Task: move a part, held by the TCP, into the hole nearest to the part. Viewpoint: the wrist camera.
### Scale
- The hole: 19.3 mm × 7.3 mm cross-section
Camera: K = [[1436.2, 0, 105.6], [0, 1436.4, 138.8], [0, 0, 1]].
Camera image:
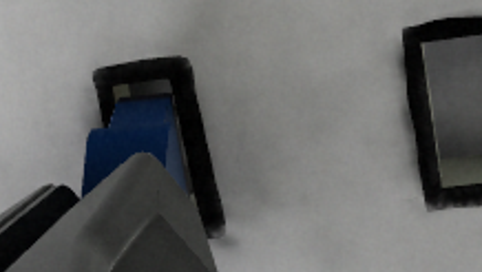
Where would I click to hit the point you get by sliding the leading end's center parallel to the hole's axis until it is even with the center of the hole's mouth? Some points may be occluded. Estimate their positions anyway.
(160, 155)
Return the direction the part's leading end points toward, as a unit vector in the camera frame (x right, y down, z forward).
[0.16, -0.47, 0.87]
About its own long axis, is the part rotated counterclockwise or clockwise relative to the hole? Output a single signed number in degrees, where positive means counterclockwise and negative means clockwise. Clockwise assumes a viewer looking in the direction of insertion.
-2.8
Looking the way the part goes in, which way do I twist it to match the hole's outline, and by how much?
Counterclockwise, 2.8°
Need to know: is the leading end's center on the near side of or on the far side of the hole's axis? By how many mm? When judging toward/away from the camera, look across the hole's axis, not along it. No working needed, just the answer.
0.3 mm to the near side
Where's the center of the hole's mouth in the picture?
(156, 155)
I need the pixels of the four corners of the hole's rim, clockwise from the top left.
(109, 86), (170, 78), (201, 223), (143, 230)
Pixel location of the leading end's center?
(157, 163)
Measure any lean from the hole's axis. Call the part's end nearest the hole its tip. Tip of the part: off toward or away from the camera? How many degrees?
Toward, 3.3°
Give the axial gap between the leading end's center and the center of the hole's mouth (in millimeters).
2.2
